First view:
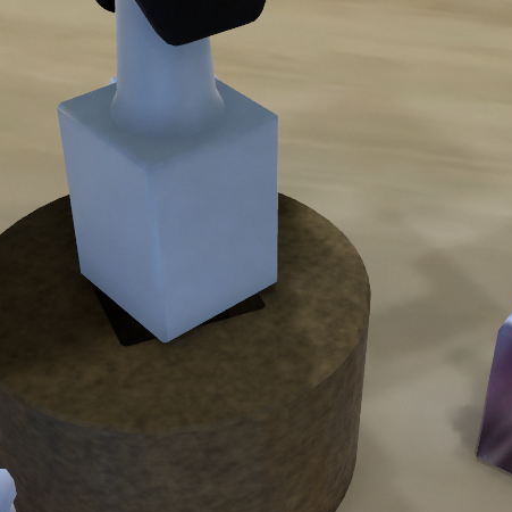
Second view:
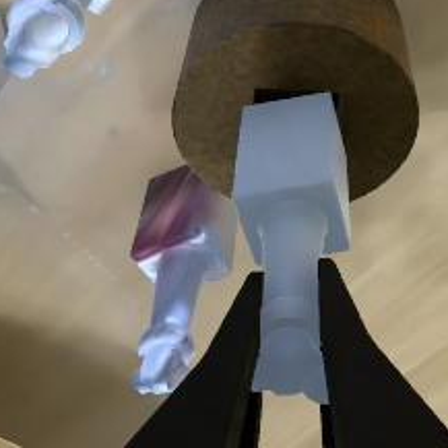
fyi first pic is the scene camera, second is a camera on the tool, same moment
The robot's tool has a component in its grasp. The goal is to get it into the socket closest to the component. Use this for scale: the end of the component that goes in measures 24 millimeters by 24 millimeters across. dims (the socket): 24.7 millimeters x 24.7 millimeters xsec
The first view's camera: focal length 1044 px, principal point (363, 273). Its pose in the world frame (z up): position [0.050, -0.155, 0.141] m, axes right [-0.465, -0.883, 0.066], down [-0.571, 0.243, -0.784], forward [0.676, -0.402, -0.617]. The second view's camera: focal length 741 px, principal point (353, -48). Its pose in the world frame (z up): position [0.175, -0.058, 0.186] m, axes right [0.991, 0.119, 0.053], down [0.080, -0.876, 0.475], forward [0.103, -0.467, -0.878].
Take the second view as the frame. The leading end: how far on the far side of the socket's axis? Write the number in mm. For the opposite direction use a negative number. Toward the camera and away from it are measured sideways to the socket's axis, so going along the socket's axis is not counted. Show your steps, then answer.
The second view: leading end at (295, 131), socket at (296, 125)
The first view: leading end at (179, 278), socket at (171, 282)
Let g be the gap along the axis, d the offset away from the second view's camera, and s the offset to the right in the second view
s ≈ -0.2 mm
In the second view it looks 1.5 mm out along the axis: 0.66 g + 0.75 d = 1.5
In the first view it looks 1.5 mm across the axis (right is positive): 0.93 d - 0.36 s = 1.5
Solving: g = 0.5 mm, d = 1.5 mm
Final answer: +1.5

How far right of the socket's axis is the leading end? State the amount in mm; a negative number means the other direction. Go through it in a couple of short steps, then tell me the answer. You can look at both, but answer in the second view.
Leading end at (295, 131), socket at (296, 125)
Gap along the axis ≈ 0.5 mm
Pushed straight in, it lands at (295, 130)
Its miss has a component of 0.9 px left
Scale that way ≈ 3.64 px/mm
Offset = 0.9 / 3.64 = 0.2 mm
Final answer: -0.2

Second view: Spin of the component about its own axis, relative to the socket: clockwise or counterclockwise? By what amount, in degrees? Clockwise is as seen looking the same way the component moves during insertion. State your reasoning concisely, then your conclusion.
Across its leading end, its midline runs from (253, 138) to (338, 123)
Matched to the socket, that would run from (252, 128) to (339, 133)
So it's rolled about 17° counterclockwise
Final answer: counterclockwise, 17°

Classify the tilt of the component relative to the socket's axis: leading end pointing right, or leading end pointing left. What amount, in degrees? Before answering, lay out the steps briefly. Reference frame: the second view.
Leading end at (295, 131)
50 mm back along its center line: (291, 287)
If it were straight, that would be at (292, 290)
The difference has a component of 1.2 px left
At about 4.64 px/mm, that's 1.2 / 4.64 = 0.3 mm
Its rear end leans asin(0.3 / 50) = 0° that way
Final answer: 0°

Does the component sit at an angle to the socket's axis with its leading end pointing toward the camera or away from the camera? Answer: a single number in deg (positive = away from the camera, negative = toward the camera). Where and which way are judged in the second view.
+1

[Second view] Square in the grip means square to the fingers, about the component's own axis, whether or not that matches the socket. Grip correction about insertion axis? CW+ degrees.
+12°

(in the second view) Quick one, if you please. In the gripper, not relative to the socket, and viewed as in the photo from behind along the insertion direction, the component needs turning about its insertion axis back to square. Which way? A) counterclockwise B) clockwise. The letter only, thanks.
B

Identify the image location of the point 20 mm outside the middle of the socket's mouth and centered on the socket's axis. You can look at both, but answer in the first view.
(164, 183)

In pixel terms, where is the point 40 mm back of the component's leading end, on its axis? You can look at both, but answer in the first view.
(164, 65)

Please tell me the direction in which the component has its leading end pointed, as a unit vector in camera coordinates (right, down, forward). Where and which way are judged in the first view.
[-0.06, 0.78, 0.63]

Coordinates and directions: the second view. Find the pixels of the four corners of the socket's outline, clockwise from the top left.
(254, 87), (346, 93), (336, 161), (249, 157)

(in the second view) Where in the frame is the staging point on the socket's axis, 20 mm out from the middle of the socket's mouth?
(295, 180)

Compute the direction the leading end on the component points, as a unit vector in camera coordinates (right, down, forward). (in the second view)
[-0.05, -0.46, 0.89]

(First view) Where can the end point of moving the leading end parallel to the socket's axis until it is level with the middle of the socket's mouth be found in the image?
(179, 281)
